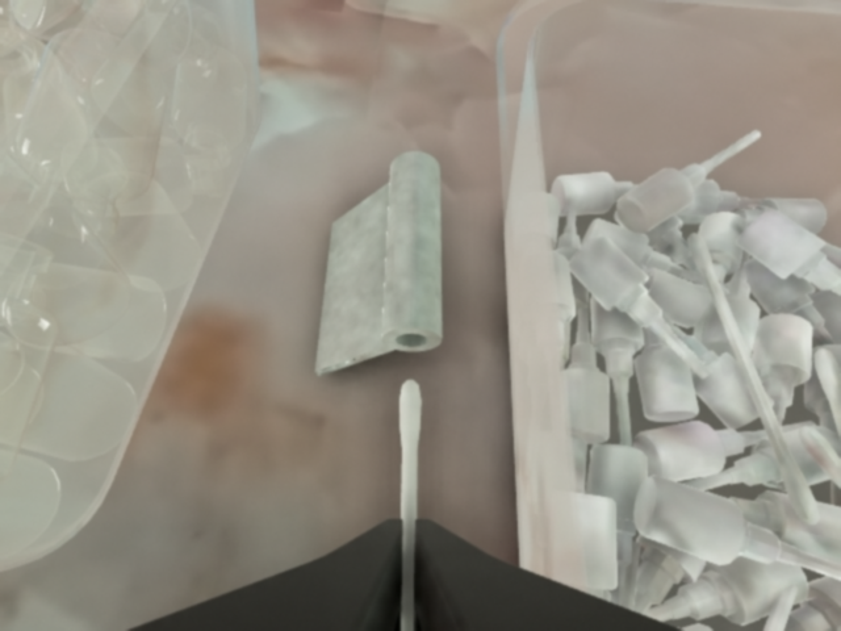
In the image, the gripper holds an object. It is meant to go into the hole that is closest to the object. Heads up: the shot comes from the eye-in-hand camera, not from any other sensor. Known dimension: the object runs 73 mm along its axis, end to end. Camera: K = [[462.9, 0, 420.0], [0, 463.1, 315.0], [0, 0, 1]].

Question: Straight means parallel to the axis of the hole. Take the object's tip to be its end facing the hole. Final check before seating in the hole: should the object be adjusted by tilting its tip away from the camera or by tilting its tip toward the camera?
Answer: It should be adjusted by tilting its tip 8° away from the camera.
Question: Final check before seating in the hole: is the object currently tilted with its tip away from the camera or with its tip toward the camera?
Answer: It is tilted with its tip 8° toward the camera.
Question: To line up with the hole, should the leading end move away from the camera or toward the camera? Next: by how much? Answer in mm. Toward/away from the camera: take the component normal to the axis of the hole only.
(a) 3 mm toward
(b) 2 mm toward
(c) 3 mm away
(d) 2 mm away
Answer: c
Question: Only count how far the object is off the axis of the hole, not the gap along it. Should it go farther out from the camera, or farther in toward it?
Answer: Farther out from the camera, 3 mm.
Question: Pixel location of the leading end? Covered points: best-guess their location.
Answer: [410, 380]
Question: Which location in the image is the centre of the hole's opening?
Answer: [411, 340]
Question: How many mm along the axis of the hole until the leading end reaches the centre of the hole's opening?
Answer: 10 mm
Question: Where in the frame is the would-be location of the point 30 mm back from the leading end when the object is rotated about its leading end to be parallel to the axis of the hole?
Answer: [407, 552]
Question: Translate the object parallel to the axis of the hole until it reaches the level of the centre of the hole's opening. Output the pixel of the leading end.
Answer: [411, 333]
